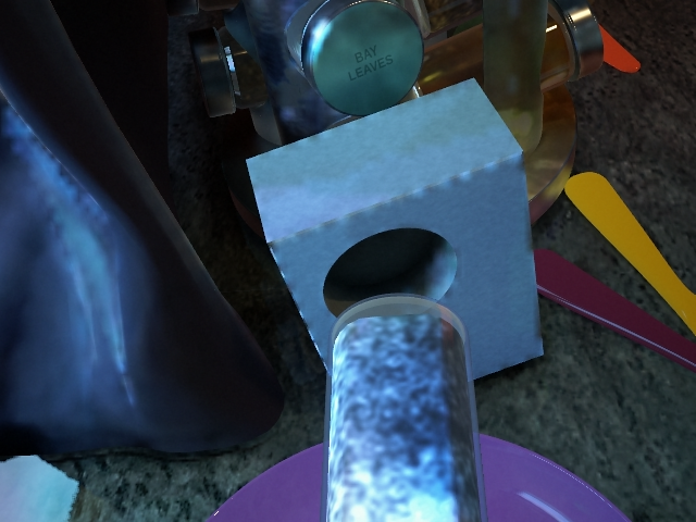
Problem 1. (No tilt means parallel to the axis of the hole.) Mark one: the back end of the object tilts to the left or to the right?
left
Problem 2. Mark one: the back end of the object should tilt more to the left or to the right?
right
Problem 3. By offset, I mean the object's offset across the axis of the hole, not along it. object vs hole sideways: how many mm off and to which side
4.1 mm, left
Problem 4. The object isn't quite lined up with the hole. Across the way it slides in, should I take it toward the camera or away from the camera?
away
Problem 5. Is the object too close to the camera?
Yes.
